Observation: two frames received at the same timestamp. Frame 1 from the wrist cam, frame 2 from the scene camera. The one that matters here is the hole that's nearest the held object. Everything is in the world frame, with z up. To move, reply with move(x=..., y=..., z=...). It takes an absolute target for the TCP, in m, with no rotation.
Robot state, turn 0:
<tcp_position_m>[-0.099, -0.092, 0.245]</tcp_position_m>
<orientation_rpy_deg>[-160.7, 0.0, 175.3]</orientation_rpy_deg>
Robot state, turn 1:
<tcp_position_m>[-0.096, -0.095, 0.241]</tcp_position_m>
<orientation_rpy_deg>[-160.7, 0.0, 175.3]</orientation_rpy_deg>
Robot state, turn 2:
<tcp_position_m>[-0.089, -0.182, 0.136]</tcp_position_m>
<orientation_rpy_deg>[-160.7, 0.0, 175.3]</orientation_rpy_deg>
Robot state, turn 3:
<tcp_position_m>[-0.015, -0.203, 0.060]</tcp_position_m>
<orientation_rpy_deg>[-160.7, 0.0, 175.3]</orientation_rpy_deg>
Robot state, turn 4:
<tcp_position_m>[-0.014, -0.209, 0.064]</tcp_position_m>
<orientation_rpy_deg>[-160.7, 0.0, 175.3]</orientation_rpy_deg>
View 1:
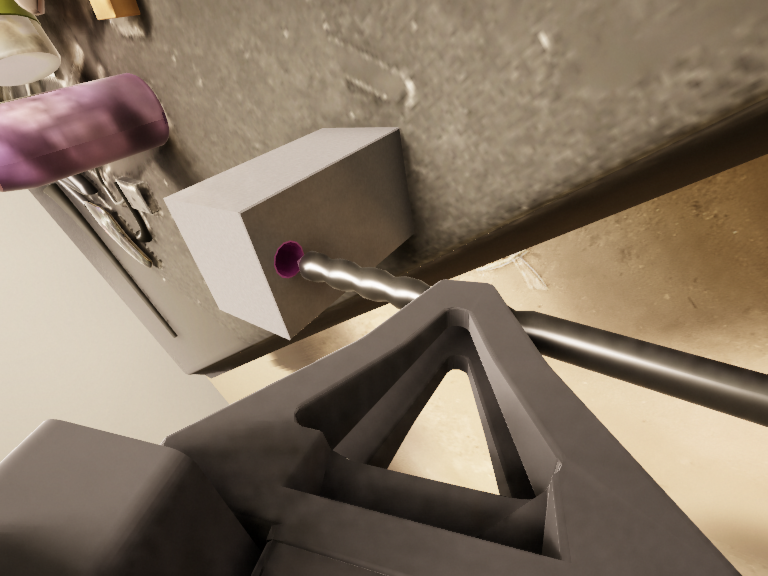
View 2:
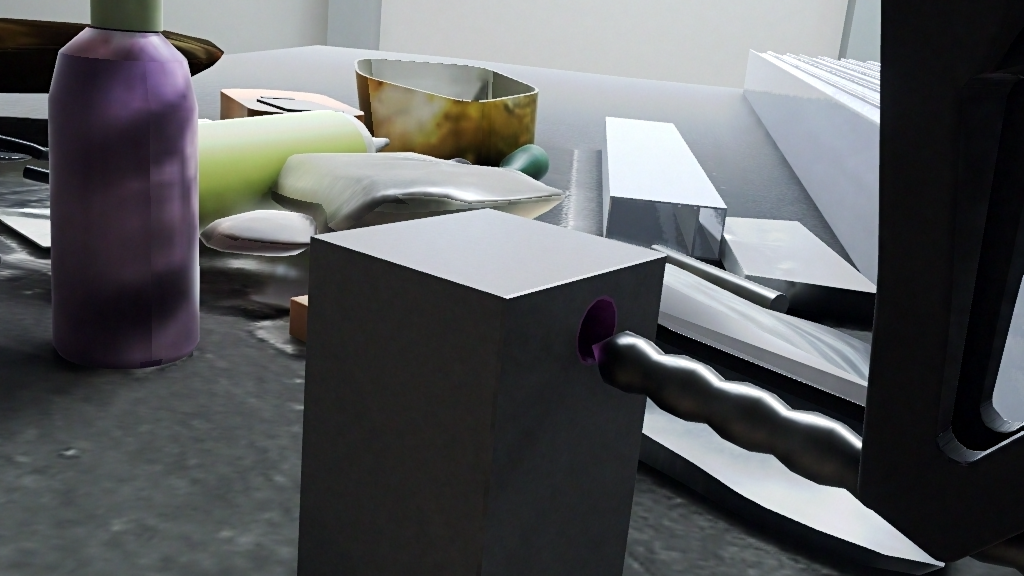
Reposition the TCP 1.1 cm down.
move(x=-0.014, y=-0.209, z=0.053)
